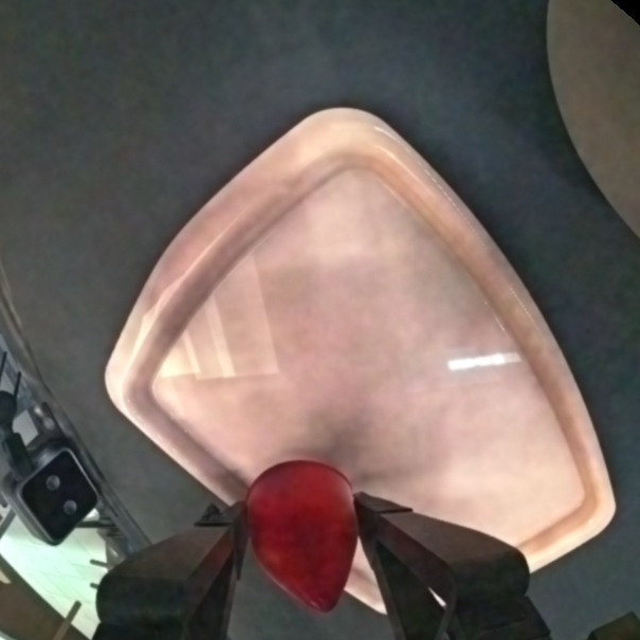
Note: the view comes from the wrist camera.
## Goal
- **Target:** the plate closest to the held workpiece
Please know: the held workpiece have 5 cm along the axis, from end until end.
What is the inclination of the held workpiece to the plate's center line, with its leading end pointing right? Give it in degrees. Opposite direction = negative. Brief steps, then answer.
Leading end at [301, 499]
50 mm back along its center line: [313, 614]
If it were straight, that would be at [271, 612]
The difference has a component of 41.3 px right
At about 3.3 px/mm, that's 41.3 / 3.3 = 12.5 mm
Its rear end leans asin(12.5 / 50) = 14° that way, so its leading end points left
Final answer: -14
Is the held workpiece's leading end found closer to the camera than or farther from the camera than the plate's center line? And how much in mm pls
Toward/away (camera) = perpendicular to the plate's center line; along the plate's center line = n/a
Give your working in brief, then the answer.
Leading end at [301, 499], plate at [391, 468]
Gap along the axis ≈ 11.8 mm
Pushed straight in, it lands at [306, 479]
Its miss has a component of 19.3 px farther from the camera
Scale that way ≈ 1.87 px/mm
Offset = 19.3 / 1.87 = 10.3 mm
Final answer: 10.3 mm farther
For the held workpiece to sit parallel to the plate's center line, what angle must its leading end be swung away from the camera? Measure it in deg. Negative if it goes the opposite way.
-1
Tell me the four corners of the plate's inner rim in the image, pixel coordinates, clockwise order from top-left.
[348, 112], [609, 520], [387, 617], [106, 396]
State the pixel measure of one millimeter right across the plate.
2.5
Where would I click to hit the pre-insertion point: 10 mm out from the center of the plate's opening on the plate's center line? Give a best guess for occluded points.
[391, 486]
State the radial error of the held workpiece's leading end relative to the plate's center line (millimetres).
35.1
